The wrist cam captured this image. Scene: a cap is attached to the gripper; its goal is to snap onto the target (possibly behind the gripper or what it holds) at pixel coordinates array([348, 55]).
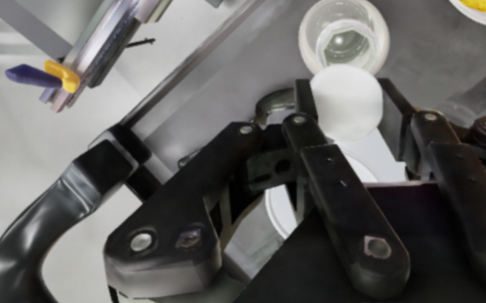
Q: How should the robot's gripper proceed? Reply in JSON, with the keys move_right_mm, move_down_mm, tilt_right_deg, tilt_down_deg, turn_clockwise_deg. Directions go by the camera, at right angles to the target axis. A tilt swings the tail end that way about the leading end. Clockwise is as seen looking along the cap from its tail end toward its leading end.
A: {"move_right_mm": 4.0, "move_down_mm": -19.4, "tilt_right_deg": -7, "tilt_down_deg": 11, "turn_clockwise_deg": 0}

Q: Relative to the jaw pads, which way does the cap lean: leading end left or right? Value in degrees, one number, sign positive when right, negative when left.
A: +1
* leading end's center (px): [341, 99]
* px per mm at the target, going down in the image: 1.9

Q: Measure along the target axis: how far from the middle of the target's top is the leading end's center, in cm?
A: Unclear from nearly end-on: about 0.6 to 2.5 cm. A side view would settle it.
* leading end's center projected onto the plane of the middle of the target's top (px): [339, 91]
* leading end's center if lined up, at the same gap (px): [351, 60]
